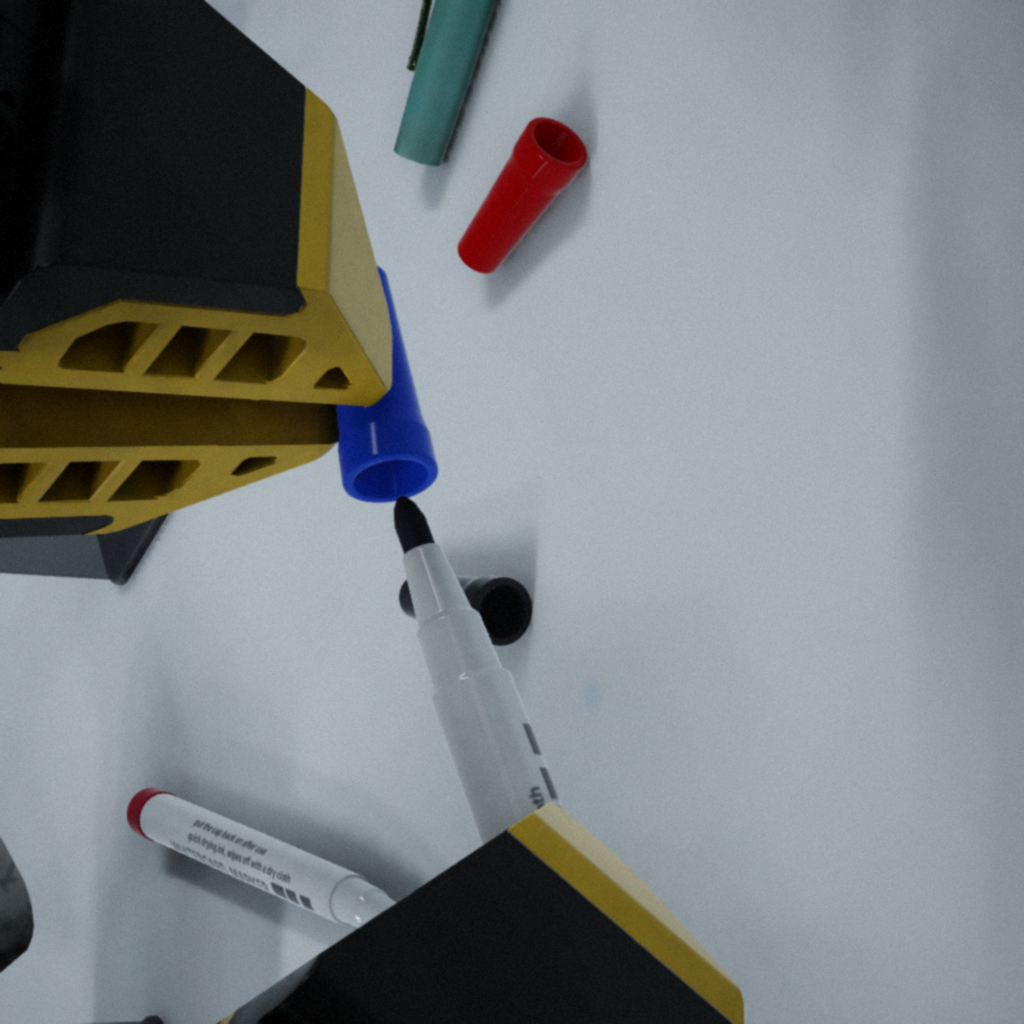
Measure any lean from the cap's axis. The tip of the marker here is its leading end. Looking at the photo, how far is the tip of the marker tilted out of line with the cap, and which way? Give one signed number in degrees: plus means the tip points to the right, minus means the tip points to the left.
-9°

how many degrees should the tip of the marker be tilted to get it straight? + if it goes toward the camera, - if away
-7°

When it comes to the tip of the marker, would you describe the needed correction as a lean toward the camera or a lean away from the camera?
Away

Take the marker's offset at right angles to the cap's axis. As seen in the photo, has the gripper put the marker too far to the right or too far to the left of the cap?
It has put it too far to the right.

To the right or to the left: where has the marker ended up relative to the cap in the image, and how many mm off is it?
To the right, 0.9 mm

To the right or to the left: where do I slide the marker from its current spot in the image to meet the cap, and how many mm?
To the left, 0.9 mm

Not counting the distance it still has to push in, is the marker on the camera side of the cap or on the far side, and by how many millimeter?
On the camera side, 3.8 mm.

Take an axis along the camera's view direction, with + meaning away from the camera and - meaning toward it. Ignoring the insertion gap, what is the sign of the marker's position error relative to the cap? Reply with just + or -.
-
